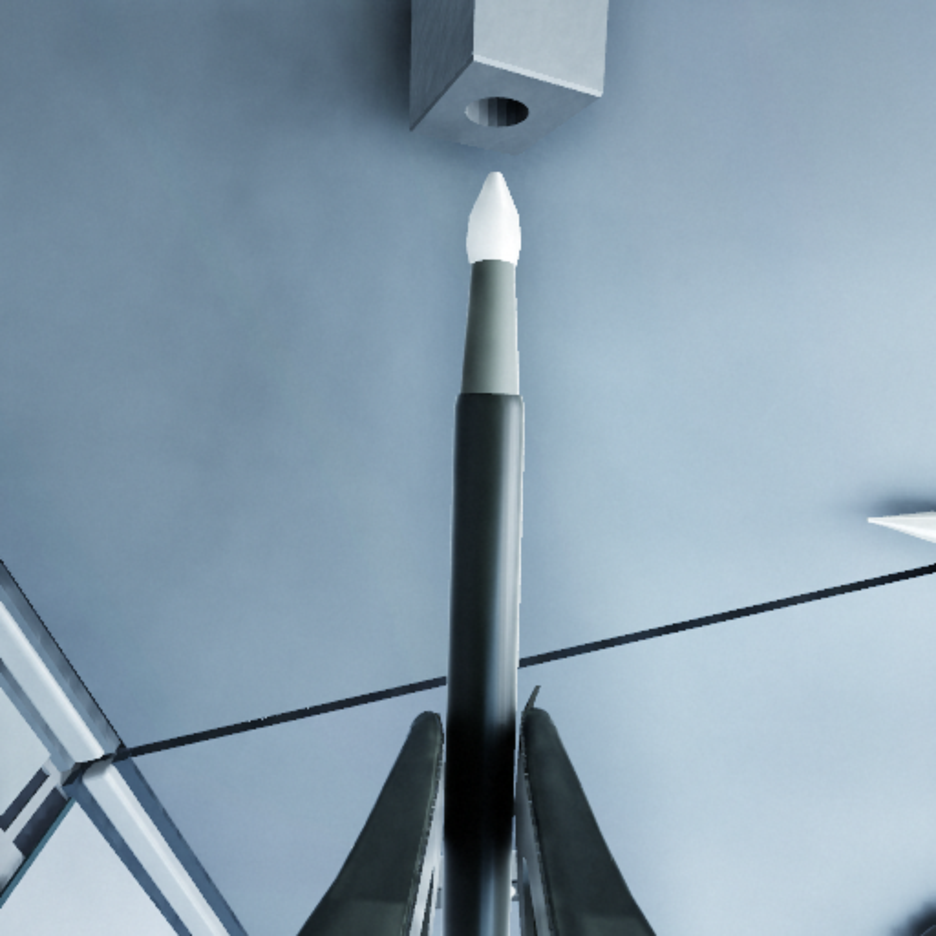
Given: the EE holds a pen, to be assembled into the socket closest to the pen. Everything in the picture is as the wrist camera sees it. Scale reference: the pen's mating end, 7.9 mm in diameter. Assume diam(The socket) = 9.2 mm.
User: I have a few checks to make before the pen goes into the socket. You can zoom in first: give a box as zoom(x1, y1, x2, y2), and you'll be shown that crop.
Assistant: zoom(330, 0, 720, 390)
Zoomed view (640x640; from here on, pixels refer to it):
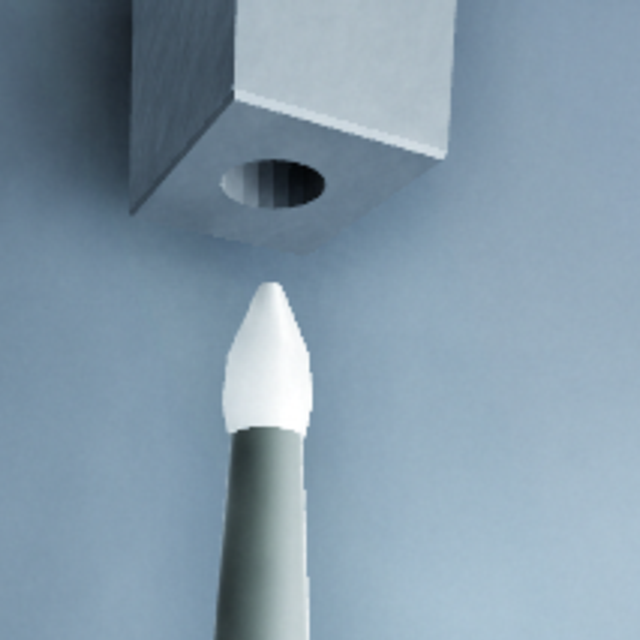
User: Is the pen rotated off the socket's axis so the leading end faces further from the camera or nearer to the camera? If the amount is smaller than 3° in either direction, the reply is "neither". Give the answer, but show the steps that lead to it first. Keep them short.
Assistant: If it were straight, the pen would be seen about 71° from end-on
It's seen about 67° from end-on
Its rear end leans 71 - 67 = 4° nearer to the camera, so its leading end points further from the camera
So: Further
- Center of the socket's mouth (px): (273, 185)
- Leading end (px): (270, 287)
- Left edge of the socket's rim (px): (220, 184)
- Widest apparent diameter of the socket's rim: 104 px
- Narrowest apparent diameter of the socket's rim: 49 px
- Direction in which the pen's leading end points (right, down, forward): [0.02, -1.00, -0.06]
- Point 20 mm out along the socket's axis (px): (264, 420)
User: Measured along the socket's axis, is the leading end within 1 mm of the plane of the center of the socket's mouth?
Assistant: No
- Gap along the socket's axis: 8.6 mm
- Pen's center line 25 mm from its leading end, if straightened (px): (259, 573)
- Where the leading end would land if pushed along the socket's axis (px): (273, 184)
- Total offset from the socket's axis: 0.2 mm
